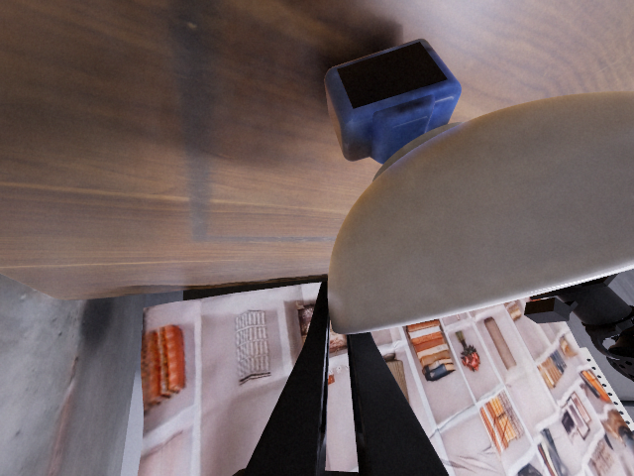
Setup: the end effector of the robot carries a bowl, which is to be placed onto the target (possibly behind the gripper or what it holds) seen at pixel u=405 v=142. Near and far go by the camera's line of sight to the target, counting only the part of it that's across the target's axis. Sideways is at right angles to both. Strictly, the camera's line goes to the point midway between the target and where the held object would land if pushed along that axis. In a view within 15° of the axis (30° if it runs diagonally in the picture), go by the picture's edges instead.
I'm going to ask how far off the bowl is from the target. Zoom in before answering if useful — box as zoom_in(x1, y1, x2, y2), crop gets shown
zoom_in(290, 80, 550, 340)
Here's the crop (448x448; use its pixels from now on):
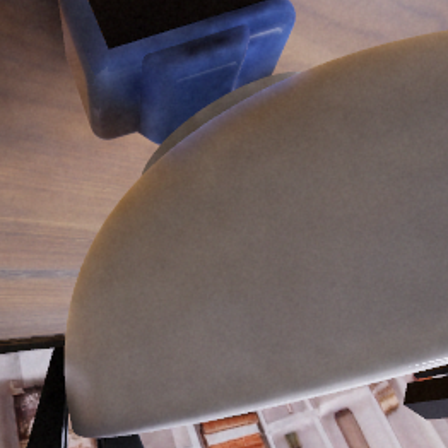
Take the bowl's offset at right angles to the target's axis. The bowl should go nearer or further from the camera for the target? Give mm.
Nearer, 5.0 mm.
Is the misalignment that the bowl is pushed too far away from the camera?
Yes
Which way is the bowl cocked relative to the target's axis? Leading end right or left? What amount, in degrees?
left, 2°
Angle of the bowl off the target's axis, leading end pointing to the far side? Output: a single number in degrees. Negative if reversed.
-7
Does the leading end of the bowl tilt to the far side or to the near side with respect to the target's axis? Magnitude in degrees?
near side, 7°
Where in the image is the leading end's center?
[224, 148]
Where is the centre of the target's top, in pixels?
[198, 107]
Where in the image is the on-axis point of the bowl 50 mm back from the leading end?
[309, 294]
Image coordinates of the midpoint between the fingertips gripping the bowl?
[79, 350]
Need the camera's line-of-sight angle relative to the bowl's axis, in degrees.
65°
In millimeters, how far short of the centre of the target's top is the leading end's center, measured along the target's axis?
15.1 mm
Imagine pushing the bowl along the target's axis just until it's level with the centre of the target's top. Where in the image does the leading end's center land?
[205, 114]
